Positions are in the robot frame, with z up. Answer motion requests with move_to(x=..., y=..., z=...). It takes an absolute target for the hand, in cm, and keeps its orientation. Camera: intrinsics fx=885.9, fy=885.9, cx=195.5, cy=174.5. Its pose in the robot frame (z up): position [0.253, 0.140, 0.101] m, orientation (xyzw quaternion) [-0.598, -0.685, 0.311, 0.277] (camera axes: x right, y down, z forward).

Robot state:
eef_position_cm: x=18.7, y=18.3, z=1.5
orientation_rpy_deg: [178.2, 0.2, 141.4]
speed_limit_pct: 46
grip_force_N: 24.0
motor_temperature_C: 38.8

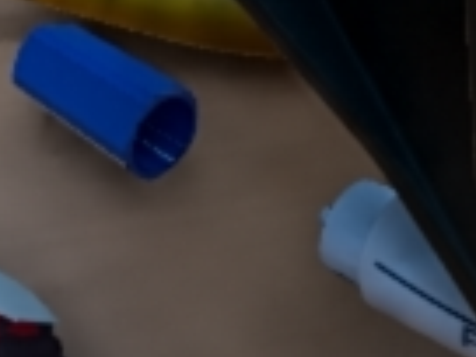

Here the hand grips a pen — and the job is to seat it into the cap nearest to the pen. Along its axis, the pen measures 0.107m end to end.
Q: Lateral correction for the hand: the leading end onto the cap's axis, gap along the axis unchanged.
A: move_to(x=18.8, y=18.2, z=1.2)
